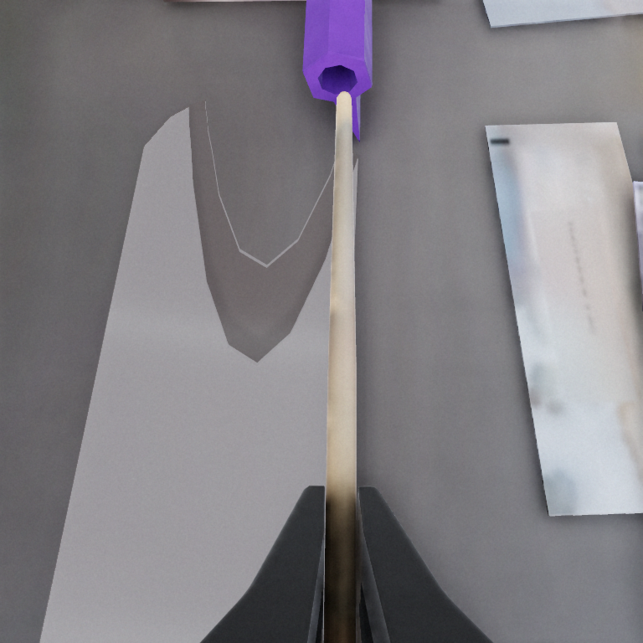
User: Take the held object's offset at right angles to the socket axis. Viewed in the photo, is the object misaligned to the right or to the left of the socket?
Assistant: Right
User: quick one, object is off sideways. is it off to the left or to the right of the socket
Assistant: to the right
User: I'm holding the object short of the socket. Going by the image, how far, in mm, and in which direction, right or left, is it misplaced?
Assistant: 1.5 mm, right
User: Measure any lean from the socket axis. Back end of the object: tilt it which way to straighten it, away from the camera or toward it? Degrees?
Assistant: Toward the camera, 3°
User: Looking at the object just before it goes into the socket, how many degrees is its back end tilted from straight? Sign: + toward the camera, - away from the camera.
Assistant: -3°
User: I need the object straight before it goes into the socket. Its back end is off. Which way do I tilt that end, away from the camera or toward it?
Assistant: Toward the camera.
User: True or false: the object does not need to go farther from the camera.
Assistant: False
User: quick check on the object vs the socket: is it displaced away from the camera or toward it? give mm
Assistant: toward the camera, 2.0 mm
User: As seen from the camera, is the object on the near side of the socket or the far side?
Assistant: near
